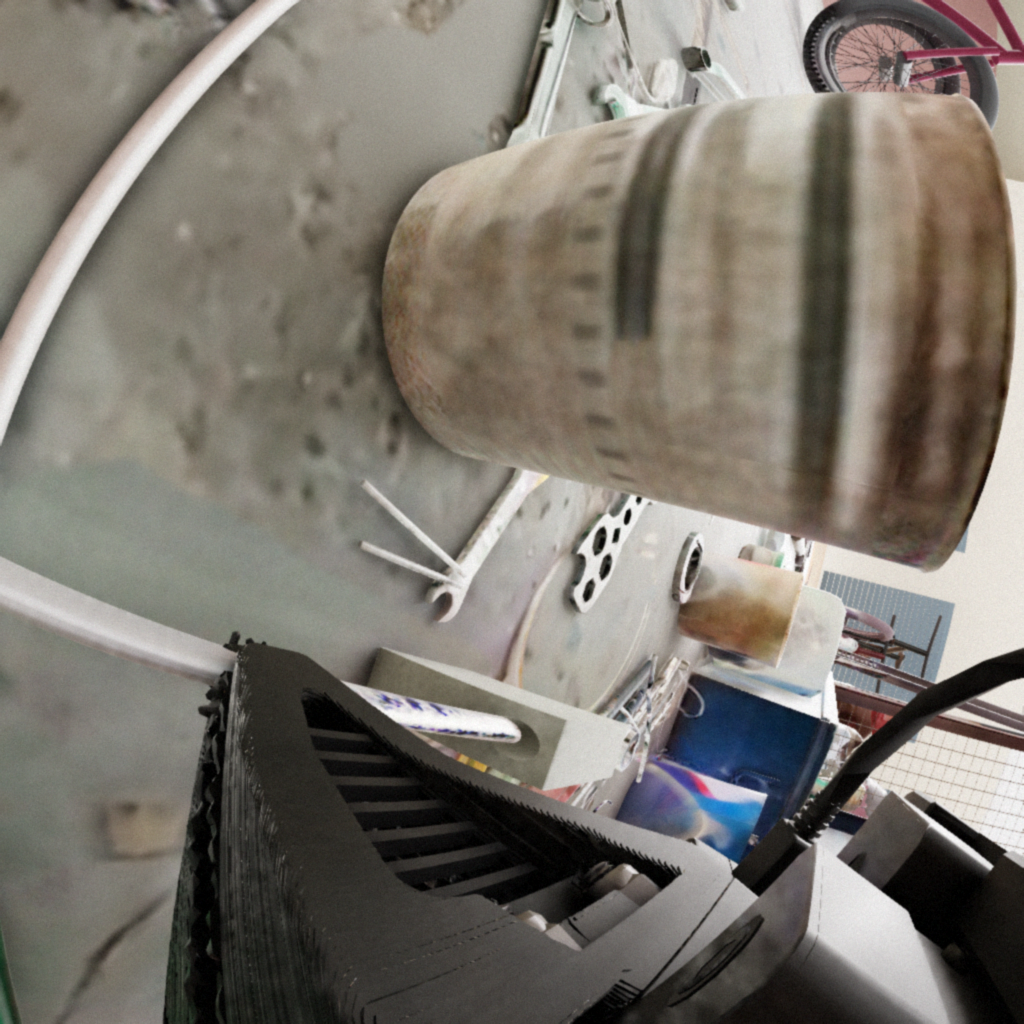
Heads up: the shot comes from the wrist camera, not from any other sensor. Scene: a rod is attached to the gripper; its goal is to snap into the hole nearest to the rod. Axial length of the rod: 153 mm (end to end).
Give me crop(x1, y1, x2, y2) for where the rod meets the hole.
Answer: crop(370, 660, 580, 870)
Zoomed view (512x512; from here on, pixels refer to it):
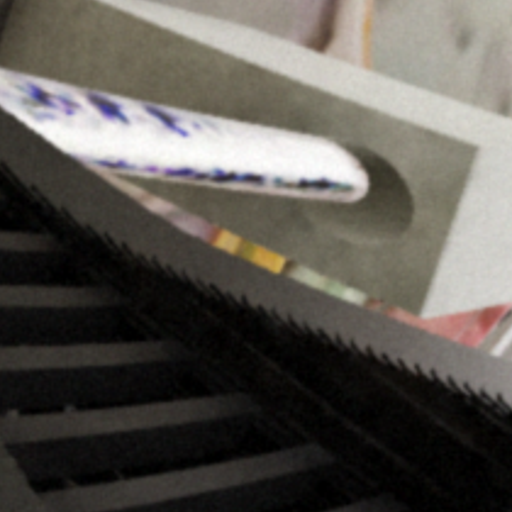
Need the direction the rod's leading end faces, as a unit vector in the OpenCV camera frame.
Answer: [0.55, 0.41, 0.73]
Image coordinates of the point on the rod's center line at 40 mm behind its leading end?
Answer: [75, 124]
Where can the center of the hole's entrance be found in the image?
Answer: [347, 190]
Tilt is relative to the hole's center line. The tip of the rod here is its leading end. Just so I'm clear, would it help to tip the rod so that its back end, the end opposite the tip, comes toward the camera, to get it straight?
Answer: Yes
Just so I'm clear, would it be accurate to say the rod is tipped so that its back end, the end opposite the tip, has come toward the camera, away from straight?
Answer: No
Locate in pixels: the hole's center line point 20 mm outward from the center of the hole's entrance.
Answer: [254, 186]
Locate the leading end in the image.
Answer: [327, 168]
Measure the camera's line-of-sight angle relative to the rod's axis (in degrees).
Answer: 35°
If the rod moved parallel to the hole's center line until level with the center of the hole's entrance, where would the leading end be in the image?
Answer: [347, 170]
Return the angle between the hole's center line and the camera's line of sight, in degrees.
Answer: 28°
